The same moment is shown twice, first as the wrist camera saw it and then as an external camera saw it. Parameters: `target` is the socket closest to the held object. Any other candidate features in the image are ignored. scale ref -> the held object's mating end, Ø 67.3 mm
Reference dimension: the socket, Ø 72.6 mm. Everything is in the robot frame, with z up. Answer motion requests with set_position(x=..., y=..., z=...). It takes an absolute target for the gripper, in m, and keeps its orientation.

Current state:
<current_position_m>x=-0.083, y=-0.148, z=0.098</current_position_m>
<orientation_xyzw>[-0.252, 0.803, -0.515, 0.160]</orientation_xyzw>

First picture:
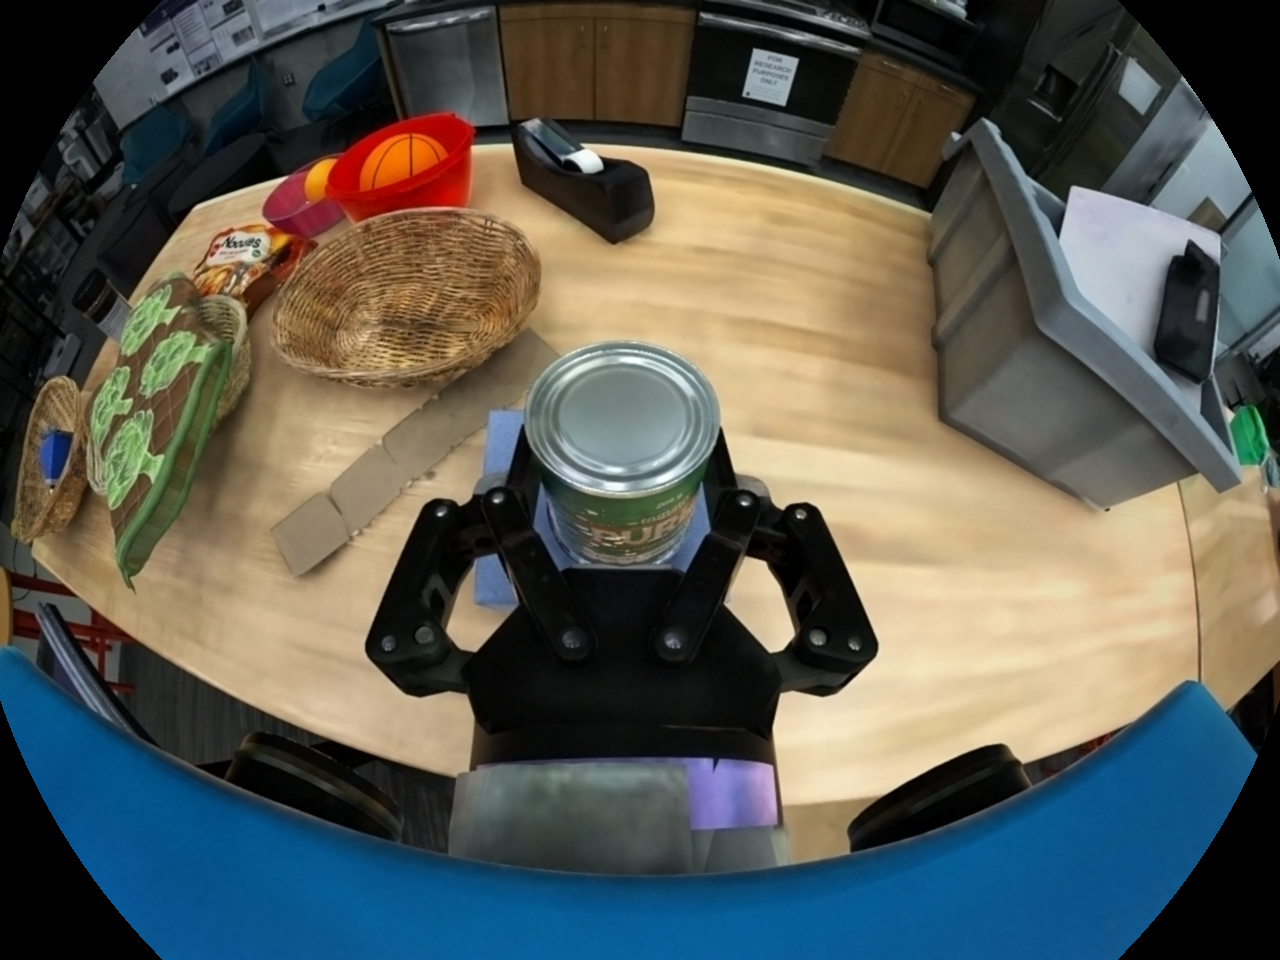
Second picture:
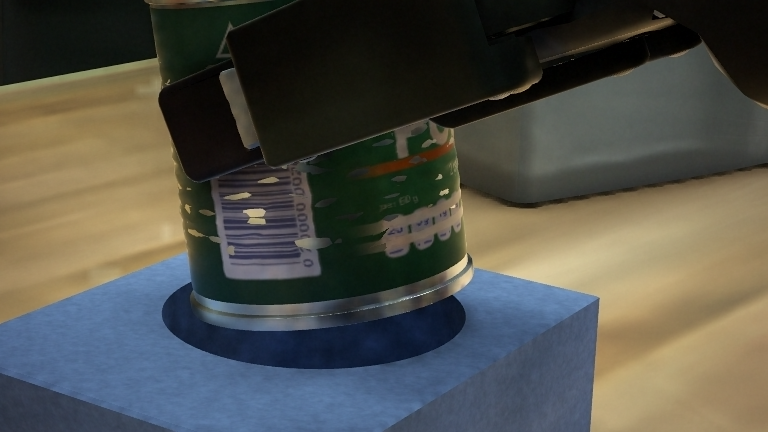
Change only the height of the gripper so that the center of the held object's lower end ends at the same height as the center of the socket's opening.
set_position(x=-0.083, y=-0.148, z=0.091)
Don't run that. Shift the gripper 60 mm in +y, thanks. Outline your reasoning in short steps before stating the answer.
Now at x=-0.083, y=-0.148, z=0.098
Move by x=0.000, y=0.060, z=0.000
x: -0.083 + 0.000 = -0.083
y: -0.148 + 0.060 = -0.088
z: 0.098 + 0.000 = 0.098
=> set_position(x=-0.083, y=-0.088, z=0.098)
